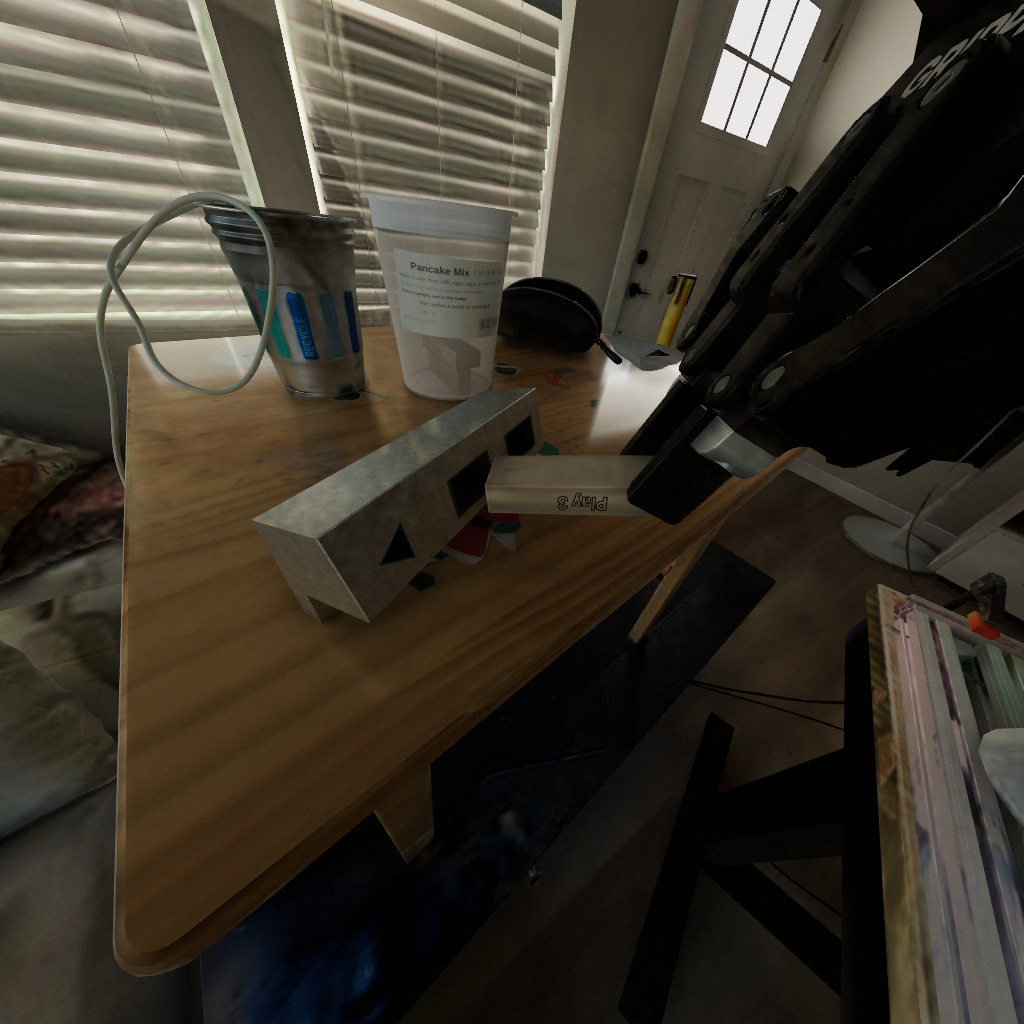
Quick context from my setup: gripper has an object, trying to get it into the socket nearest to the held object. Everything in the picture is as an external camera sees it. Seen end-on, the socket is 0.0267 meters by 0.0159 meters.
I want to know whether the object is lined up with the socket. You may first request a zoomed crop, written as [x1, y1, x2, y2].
[420, 390, 690, 660]
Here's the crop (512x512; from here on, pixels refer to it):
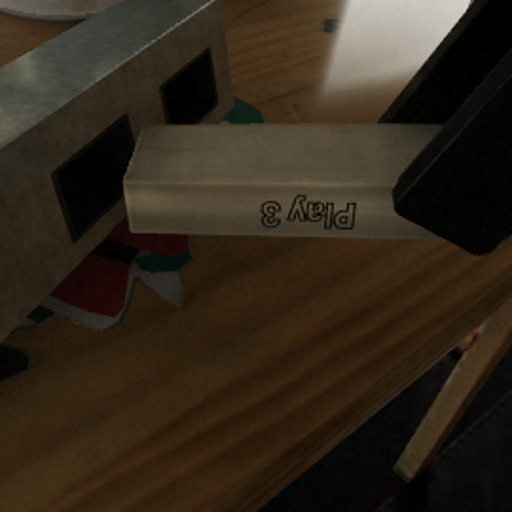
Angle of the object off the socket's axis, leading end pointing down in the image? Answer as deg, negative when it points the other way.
5
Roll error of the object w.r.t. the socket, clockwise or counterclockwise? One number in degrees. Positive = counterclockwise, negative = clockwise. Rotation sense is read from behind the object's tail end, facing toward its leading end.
2
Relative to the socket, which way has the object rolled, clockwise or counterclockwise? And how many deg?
2 deg counterclockwise
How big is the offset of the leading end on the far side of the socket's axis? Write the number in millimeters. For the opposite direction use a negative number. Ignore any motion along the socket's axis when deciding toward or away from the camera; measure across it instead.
1
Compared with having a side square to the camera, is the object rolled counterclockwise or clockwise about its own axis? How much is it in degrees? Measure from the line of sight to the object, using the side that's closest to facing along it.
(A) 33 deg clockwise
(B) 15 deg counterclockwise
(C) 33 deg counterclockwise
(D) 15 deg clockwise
C
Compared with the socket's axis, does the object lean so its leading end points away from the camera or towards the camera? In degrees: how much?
21 deg towards
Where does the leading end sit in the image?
(136, 176)
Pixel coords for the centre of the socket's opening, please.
(101, 175)
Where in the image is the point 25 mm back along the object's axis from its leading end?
(248, 177)
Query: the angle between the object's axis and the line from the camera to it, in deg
77
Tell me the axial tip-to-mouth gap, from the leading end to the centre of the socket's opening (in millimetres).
9
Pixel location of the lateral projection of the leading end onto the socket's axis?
(134, 179)
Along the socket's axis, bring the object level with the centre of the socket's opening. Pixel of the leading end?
(103, 173)
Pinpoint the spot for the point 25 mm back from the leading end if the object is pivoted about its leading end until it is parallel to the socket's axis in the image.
(237, 187)
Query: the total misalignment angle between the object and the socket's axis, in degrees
21
